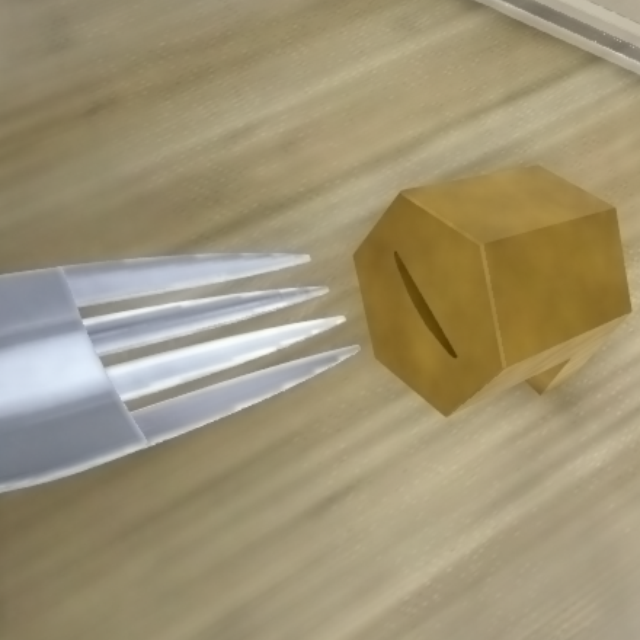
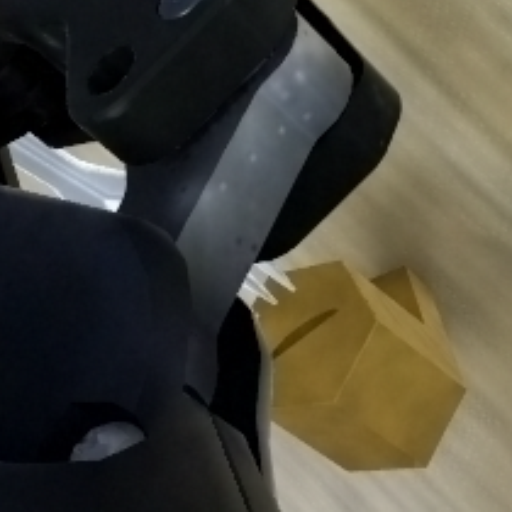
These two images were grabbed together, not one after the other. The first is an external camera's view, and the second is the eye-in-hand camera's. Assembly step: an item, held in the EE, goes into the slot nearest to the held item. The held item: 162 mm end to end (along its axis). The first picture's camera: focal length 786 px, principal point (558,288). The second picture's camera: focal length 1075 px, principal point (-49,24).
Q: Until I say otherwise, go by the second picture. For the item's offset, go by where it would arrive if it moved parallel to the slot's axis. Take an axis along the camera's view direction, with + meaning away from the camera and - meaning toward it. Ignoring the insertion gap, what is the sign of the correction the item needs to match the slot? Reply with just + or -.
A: +
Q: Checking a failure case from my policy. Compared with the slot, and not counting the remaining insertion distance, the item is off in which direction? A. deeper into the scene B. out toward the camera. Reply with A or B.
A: B
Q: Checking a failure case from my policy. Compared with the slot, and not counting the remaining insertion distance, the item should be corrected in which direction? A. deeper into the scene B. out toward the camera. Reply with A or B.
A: A
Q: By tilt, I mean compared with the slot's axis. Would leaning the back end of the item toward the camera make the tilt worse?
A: Yes
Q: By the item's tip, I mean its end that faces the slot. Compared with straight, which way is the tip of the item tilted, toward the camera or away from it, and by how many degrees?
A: Away from the camera, 4°
